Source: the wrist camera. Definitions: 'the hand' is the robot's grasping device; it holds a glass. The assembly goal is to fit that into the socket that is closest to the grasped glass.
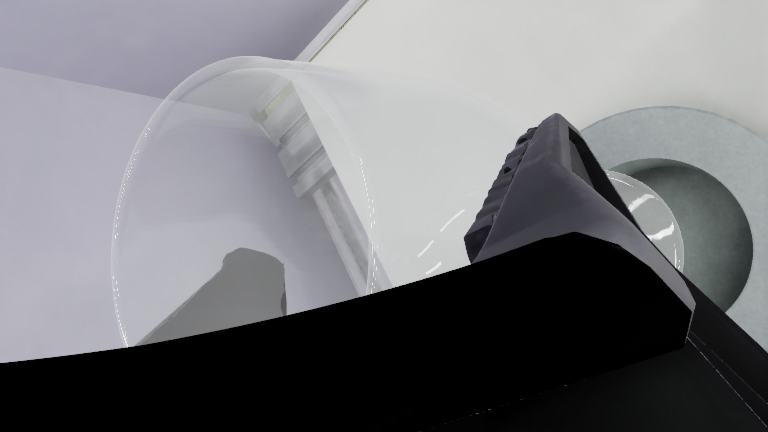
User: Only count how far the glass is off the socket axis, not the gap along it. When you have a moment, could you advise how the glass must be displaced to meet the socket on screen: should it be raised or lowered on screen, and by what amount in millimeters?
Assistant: Raised, 2.5 mm

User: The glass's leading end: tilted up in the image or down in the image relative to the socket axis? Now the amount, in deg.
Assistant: 0°

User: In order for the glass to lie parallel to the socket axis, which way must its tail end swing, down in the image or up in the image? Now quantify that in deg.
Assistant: 0°

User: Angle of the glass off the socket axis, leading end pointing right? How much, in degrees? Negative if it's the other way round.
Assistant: 0
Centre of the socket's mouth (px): (648, 247)
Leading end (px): (592, 252)
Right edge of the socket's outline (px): (753, 248)
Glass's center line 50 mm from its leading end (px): (551, 254)
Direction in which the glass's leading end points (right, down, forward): [0.58, 0.04, 0.81]
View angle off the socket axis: 12°

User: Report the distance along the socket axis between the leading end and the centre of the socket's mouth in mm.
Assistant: Unclear when looking along the axis: about 0 to 24 mm. A look from the side would help.
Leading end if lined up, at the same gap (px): (648, 247)
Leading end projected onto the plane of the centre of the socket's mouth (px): (593, 252)
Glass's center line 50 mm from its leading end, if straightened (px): (550, 255)
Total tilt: 1°
